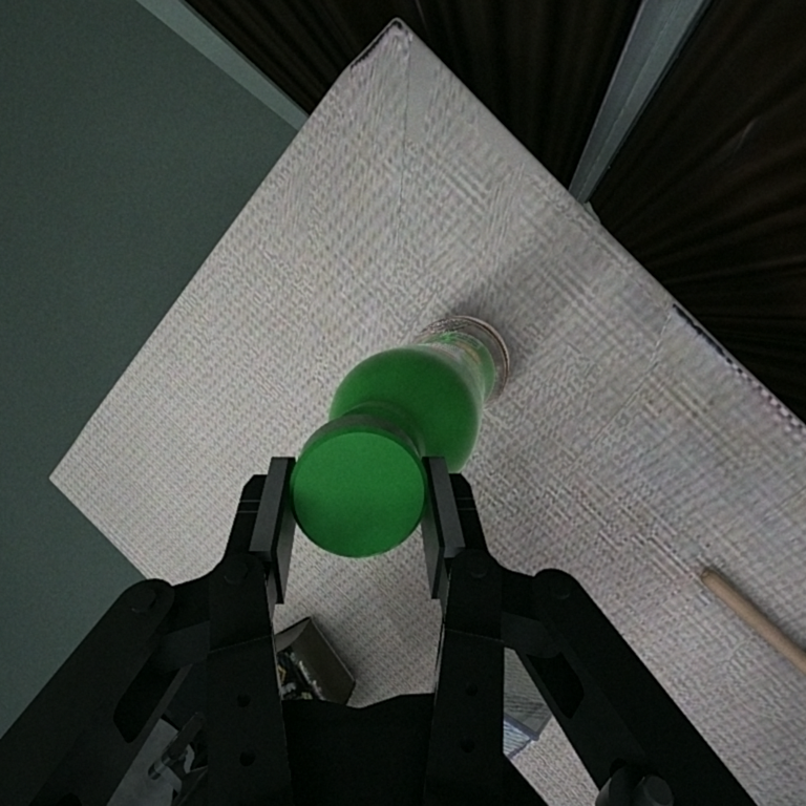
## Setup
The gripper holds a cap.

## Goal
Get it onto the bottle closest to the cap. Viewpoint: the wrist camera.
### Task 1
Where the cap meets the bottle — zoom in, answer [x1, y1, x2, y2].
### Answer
[250, 370, 460, 580]
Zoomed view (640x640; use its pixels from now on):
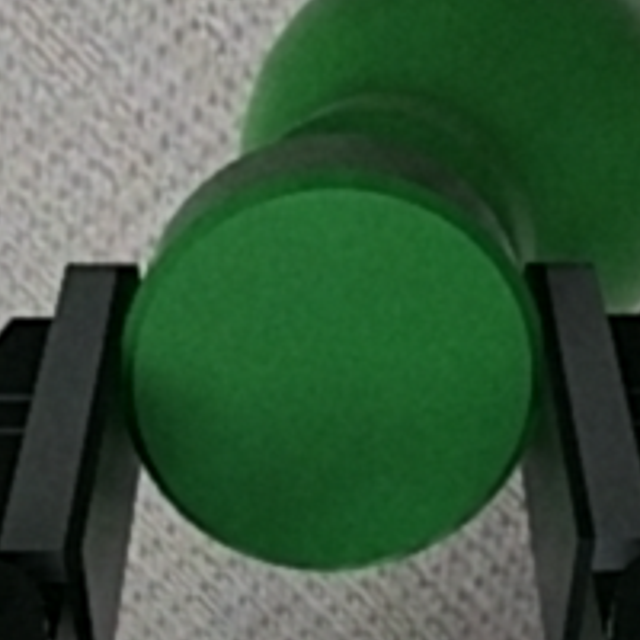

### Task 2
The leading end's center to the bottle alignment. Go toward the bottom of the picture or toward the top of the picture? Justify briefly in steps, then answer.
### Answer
Leading end at (333,319), bottle at (362,264)
Gap along the axis ≈ 10.1 mm
Pushed straight on, it lands at (361,290)
Its miss has a component of 25.8 px toward the bottom of the picture
Scale that way ≈ 8.64 px/mm
Offset = 25.8 / 8.64 = 3.0 mm
Answer: Up

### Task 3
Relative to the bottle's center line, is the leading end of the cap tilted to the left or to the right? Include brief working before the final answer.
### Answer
Leading end at (333,319)
10 mm back along its center line: (334,353)
If it were straight, that would be at (302,353)
The difference has a component of 30.5 px to the right
At about 9.74 px/mm, that's 30.5 / 9.74 = 3.1 mm
Its tail end leans asin(3.1 / 10) = 18° that way, so its leading end points to the left
Answer: Left
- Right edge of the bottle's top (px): (509,274)
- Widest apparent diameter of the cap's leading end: 384 px
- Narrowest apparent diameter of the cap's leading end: 362 px
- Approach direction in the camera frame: [0.22, -0.19, 0.96]
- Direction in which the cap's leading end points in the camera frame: [-0.09, -0.19, 0.98]
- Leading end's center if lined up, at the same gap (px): (334,292)
